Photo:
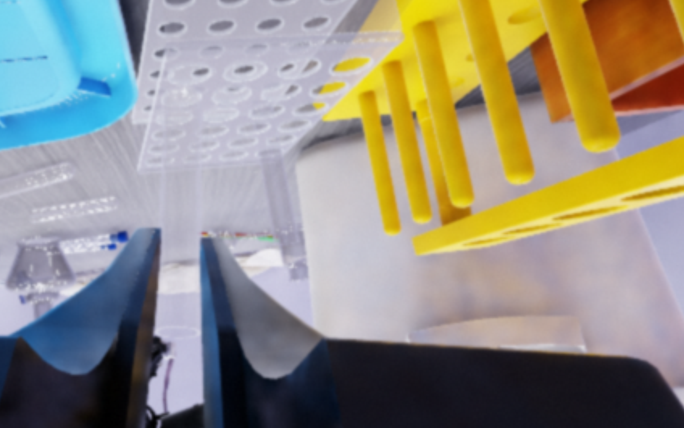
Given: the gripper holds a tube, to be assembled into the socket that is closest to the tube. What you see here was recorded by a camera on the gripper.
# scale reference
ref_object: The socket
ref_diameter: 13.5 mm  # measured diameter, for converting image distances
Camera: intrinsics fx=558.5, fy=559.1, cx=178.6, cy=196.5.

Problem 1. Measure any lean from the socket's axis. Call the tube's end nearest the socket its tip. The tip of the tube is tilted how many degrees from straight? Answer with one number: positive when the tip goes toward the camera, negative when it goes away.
-16°
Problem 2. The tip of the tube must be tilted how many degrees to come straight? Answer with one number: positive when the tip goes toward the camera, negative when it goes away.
+16°
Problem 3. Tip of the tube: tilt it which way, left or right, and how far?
7° to the left
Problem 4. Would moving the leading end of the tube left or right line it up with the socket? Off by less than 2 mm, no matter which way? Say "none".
Right
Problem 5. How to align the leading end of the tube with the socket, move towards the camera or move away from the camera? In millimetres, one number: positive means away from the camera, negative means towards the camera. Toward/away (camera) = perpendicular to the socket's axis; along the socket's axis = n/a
1
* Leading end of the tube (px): (183, 88)
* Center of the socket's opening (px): (189, 75)
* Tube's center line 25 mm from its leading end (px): (181, 155)
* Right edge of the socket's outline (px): (210, 72)
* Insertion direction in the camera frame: [-0.12, -0.97, 0.22]
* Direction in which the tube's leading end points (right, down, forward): [0.02, -0.88, 0.47]
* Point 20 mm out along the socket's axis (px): (197, 134)
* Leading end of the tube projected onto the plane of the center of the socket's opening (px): (181, 75)
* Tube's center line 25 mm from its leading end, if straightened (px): (193, 163)
